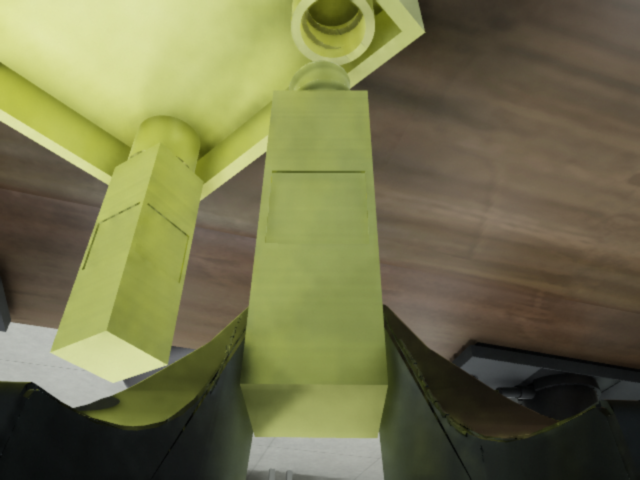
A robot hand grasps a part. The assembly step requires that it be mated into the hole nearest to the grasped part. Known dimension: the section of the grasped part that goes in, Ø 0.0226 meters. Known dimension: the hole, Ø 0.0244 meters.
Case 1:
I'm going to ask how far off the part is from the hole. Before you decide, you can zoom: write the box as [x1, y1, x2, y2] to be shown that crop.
[80, 0, 430, 350]
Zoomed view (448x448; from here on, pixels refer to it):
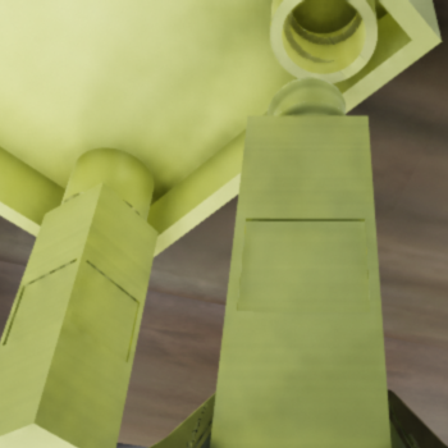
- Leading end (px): (309, 106)
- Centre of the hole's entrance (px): (323, 36)
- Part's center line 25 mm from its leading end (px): (308, 162)
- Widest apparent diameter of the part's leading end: 72 px
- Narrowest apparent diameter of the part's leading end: 61 px
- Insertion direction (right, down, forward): [0.00, -0.77, 0.64]
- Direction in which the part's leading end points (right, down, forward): [0.01, -0.77, 0.64]
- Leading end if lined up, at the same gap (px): (324, 78)
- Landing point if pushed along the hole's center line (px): (309, 64)

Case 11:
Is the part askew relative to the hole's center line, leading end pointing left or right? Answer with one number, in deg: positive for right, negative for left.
1

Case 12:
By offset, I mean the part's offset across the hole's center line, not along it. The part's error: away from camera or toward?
Away from the camera.

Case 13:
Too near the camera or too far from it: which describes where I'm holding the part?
Too far from it.

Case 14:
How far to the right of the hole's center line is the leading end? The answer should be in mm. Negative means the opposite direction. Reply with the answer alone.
-4

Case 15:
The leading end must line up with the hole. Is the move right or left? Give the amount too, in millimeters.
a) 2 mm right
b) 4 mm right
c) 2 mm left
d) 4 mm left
b
